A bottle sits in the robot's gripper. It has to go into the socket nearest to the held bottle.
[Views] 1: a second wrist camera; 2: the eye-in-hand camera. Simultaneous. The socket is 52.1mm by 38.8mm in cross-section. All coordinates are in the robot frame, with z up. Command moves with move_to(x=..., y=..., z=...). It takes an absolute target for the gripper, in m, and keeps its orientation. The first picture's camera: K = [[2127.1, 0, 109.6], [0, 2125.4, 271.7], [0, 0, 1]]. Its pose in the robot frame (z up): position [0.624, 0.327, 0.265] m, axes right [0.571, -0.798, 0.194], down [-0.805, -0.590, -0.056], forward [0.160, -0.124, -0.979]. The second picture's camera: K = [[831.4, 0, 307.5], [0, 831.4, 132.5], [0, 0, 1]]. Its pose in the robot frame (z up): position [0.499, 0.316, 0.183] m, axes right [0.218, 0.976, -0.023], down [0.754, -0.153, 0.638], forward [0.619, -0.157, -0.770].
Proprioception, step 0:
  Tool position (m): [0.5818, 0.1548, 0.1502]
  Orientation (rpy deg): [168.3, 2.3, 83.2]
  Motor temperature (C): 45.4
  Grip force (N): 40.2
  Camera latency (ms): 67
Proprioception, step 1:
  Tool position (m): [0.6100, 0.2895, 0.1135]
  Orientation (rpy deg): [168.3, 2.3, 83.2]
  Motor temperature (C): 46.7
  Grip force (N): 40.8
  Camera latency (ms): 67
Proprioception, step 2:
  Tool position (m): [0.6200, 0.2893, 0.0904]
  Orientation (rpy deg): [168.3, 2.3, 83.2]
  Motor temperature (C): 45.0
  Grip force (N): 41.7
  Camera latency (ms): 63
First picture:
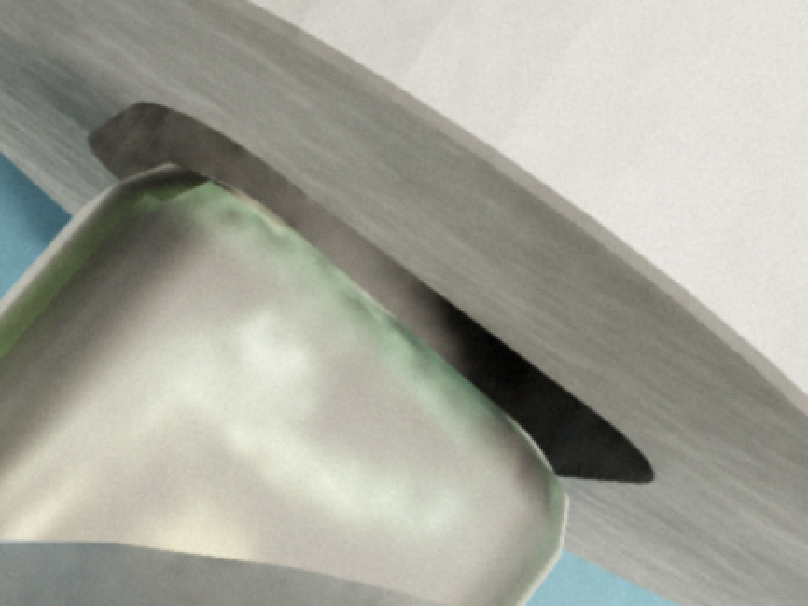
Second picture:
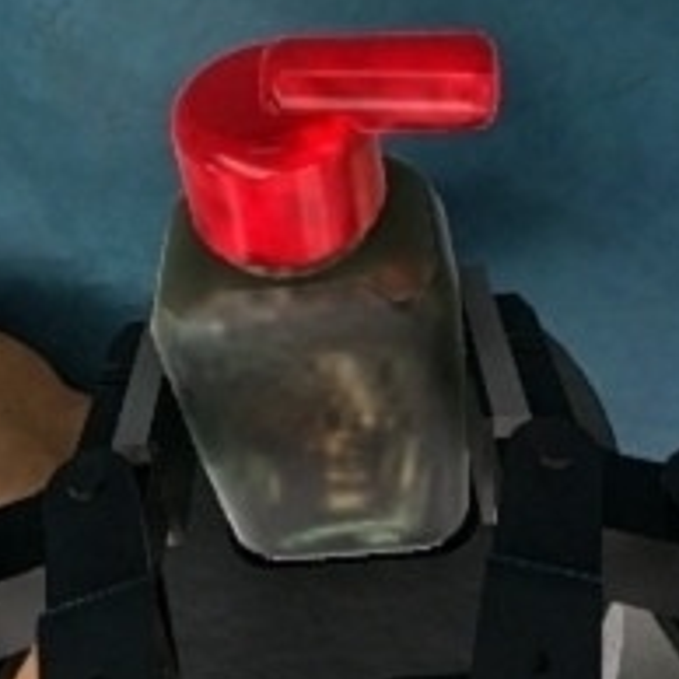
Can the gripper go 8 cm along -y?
move_to(x=0.6200, y=0.2093, z=0.0904)

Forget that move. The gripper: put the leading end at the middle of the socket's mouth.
move_to(x=0.6234, y=0.2890, z=0.0866)

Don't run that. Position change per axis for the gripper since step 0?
[0.0382, 0.1345, -0.0598]
